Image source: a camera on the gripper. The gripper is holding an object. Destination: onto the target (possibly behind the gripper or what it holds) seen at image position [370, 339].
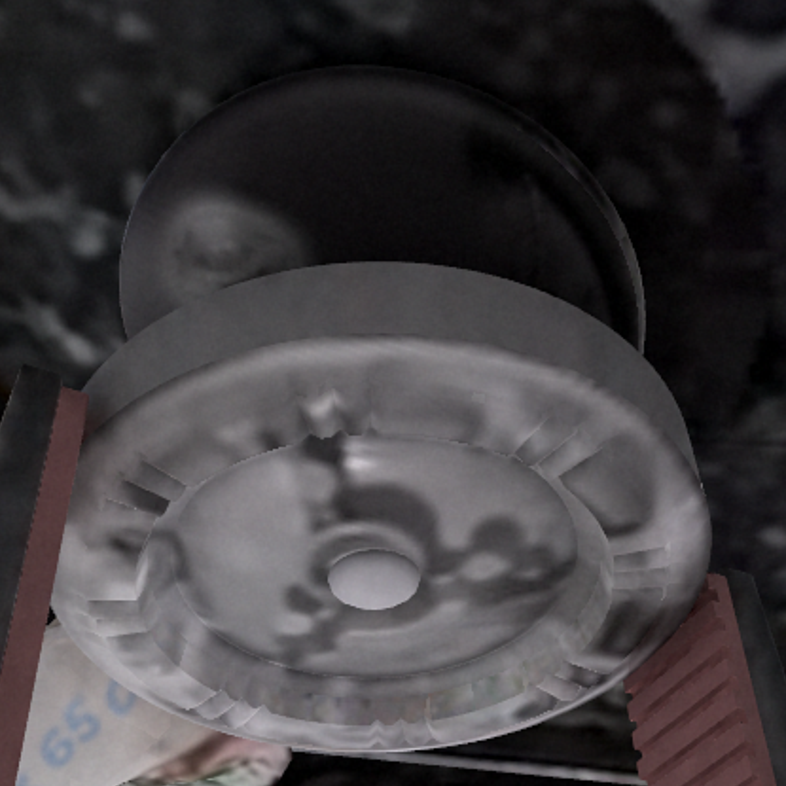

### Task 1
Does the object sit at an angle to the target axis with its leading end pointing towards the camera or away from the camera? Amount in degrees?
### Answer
Towards, 6.7°

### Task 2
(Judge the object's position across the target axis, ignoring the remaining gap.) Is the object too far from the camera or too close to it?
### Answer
Too far from the camera, by 10.8 mm.

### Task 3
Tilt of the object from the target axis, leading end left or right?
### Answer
Left

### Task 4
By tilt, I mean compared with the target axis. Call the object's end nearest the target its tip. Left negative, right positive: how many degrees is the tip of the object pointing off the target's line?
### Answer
-13.1°
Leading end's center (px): (372, 508)
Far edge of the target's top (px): (316, 527)
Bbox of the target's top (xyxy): [117, 84, 636, 539]
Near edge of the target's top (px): (440, 94)
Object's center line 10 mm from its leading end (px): (373, 572)
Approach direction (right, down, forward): [0.19, -0.59, 0.79]
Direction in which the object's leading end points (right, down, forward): [-0.01, -0.72, 0.69]
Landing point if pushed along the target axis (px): (397, 417)
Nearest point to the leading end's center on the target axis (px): (341, 426)
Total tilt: 14.7°
